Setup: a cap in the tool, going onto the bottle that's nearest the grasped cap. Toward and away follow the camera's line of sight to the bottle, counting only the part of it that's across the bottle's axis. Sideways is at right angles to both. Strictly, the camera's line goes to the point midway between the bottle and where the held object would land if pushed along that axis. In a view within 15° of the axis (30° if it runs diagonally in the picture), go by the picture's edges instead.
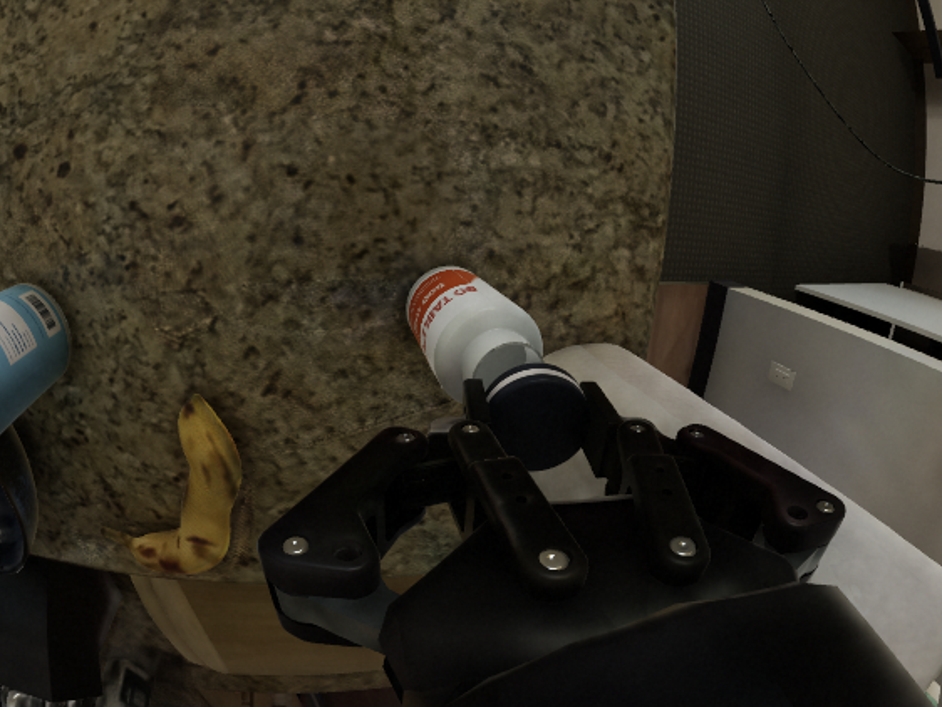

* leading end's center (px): (532,409)
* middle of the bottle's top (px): (509,378)
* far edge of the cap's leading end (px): (558,441)
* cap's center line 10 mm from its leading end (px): (536,423)
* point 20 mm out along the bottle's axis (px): (529,402)
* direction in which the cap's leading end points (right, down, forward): [-0.01, -0.27, 0.96]
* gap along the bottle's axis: 14 mm
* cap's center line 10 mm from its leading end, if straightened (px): (543,422)
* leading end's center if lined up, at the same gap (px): (523,394)
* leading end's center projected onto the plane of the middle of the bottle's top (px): (518,393)
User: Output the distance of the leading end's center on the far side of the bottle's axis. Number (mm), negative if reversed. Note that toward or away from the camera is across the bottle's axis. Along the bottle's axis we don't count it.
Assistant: 8
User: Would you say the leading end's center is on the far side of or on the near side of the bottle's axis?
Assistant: far side
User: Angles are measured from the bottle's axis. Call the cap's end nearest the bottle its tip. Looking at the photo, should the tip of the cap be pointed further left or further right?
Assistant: It should be pointed further left.
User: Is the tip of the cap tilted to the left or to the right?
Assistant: The tip is tilted to the right.
